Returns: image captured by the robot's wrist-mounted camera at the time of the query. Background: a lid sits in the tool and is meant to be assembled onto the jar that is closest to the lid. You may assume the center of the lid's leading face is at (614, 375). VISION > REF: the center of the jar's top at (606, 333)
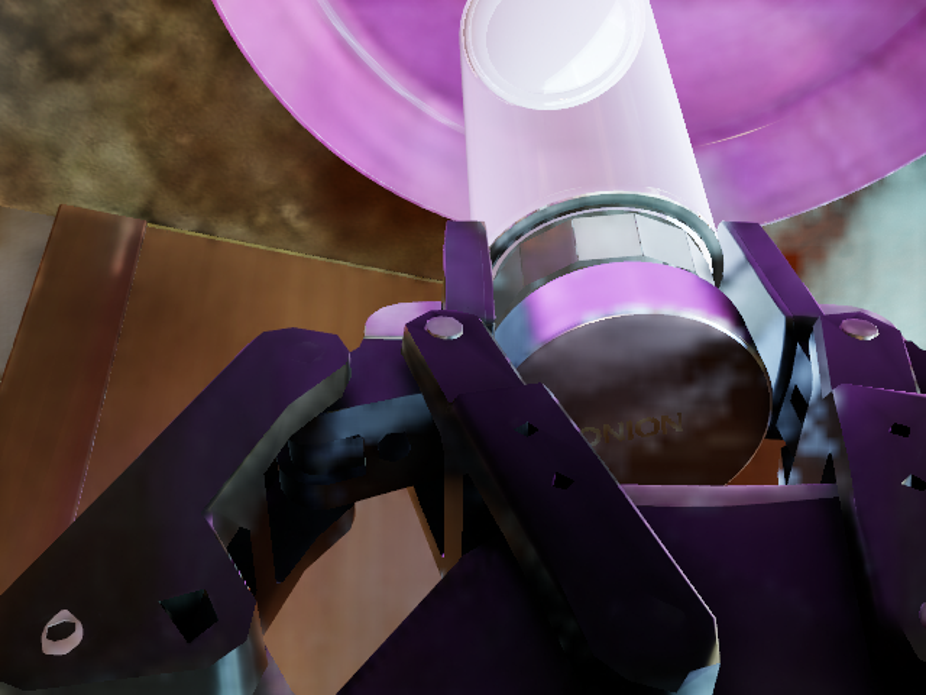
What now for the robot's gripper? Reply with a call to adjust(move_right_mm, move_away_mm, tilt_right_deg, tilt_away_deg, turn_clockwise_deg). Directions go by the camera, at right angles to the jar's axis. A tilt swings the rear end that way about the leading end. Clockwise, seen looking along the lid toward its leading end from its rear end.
adjust(-0.1, 0.3, -3, 14, 0)
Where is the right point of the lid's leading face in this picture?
(750, 348)
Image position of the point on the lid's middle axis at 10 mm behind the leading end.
(625, 417)
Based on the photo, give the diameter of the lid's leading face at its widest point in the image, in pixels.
274
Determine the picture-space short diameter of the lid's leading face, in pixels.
206
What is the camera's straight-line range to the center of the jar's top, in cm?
15.6 cm
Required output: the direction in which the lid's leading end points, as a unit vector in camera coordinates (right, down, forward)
[-0.03, -0.61, 0.79]
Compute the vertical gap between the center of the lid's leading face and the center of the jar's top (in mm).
9
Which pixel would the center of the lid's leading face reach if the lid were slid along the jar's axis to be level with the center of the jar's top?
(607, 331)
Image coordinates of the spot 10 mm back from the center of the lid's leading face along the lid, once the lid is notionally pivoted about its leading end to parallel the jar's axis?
(623, 428)
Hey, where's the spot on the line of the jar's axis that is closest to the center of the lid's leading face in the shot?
(614, 376)
